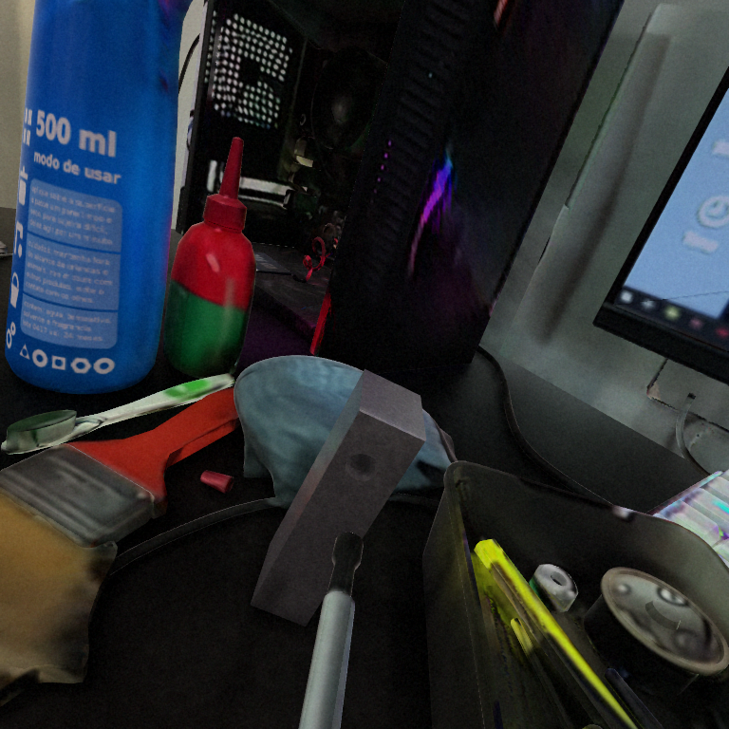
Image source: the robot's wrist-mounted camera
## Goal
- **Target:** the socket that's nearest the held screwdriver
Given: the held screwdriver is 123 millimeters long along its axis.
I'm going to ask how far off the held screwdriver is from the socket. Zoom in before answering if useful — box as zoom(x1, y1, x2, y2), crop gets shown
zoom(210, 419, 520, 729)
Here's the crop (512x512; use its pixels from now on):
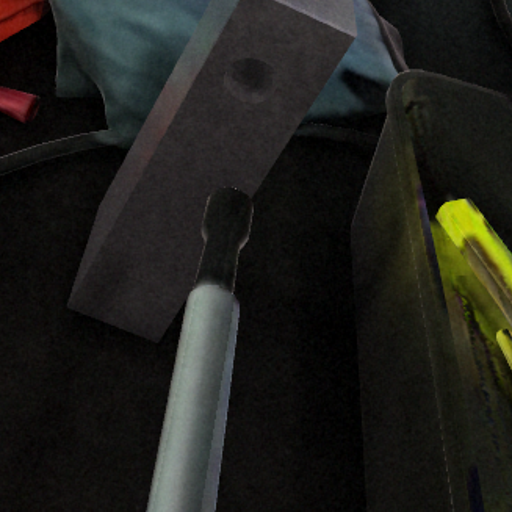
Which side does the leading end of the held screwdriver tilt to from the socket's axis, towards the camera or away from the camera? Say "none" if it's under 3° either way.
towards
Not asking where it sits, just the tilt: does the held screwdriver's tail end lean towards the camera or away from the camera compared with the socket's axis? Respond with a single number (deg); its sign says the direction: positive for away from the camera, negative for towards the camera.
5.0
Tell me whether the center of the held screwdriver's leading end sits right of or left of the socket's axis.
left
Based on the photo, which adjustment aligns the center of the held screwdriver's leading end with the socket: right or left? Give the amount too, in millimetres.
1.1 mm right
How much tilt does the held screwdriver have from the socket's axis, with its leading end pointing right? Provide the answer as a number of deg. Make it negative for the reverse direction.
2.2
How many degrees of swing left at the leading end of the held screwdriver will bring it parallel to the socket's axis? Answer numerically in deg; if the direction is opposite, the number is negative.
2.2
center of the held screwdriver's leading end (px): [230, 201]
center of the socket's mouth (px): [250, 81]
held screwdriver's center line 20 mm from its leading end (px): [207, 352]
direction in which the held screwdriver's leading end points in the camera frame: [0.10, -0.45, 0.89]
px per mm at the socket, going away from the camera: 5.2
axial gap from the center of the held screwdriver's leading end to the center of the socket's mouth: 26.4 mm
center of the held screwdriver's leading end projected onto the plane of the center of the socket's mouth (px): [244, 80]
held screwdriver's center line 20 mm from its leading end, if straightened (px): [215, 342]
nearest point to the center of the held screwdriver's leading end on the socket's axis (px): [239, 202]
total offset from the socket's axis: 1.1 mm
